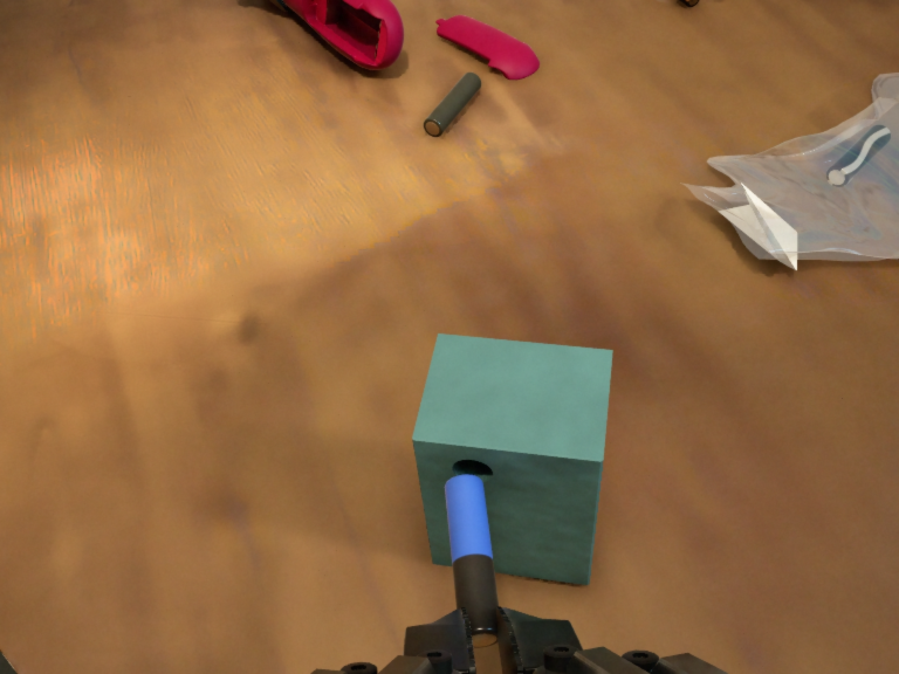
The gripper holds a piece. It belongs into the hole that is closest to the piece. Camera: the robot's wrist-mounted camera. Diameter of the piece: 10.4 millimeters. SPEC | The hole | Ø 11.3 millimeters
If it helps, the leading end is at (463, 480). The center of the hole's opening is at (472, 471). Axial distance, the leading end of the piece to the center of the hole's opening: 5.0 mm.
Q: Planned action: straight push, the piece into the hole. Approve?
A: Not yet. Tilt the piece's rear end 15.2° left, pivoting on its leading end. Move the piece 2.0 mm right and 2.5 mm to the far side. Then slide it straight in.
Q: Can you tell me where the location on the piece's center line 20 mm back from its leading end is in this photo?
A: (470, 548)
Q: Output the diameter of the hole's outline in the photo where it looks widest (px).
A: 41
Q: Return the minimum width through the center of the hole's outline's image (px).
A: 22
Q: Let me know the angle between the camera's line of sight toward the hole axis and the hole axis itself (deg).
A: 58.2
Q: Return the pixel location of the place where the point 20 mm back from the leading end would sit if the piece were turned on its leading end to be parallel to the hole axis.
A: (450, 547)
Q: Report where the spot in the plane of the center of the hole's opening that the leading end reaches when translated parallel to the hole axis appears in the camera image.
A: (466, 465)
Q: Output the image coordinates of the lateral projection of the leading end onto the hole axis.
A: (469, 486)
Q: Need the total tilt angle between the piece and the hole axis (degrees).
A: 15.2
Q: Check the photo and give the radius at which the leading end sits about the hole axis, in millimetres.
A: 3.2
